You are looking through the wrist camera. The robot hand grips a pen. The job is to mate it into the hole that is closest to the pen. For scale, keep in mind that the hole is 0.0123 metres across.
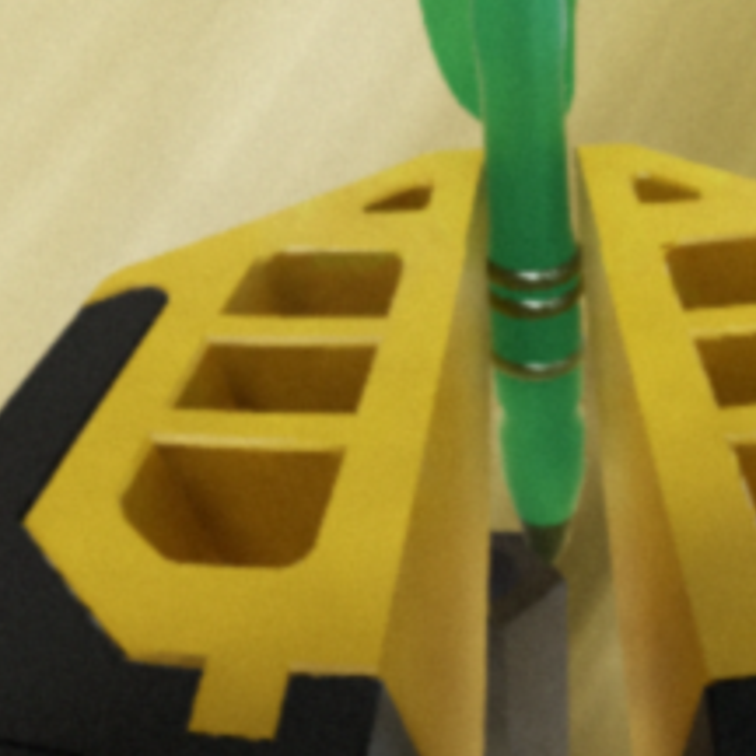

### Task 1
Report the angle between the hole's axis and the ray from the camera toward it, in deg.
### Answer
55°
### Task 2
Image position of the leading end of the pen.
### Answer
(548, 561)
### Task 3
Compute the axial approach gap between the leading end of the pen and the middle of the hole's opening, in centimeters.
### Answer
0.3 cm
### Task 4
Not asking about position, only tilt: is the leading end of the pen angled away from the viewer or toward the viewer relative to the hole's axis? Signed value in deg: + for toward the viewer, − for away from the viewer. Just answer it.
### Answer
-11
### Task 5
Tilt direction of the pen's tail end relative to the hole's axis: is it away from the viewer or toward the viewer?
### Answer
Toward
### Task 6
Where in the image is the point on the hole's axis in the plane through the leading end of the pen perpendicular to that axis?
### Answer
(464, 551)
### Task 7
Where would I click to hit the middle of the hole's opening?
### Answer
(465, 574)
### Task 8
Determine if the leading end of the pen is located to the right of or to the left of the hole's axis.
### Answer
Right
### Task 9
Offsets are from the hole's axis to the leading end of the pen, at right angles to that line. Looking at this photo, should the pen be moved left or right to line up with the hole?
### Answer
It should be moved left.
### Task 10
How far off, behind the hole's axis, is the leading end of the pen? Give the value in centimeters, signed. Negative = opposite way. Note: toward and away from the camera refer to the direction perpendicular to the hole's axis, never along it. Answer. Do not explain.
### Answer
-0.3
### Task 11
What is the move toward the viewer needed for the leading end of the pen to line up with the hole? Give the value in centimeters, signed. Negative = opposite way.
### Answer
-0.3
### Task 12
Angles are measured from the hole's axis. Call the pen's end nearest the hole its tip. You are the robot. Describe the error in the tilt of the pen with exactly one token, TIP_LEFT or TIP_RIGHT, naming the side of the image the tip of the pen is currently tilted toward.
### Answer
TIP_RIGHT
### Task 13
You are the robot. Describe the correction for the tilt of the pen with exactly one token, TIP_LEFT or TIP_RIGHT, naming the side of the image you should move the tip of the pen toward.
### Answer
TIP_LEFT
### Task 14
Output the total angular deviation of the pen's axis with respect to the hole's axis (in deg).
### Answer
12°
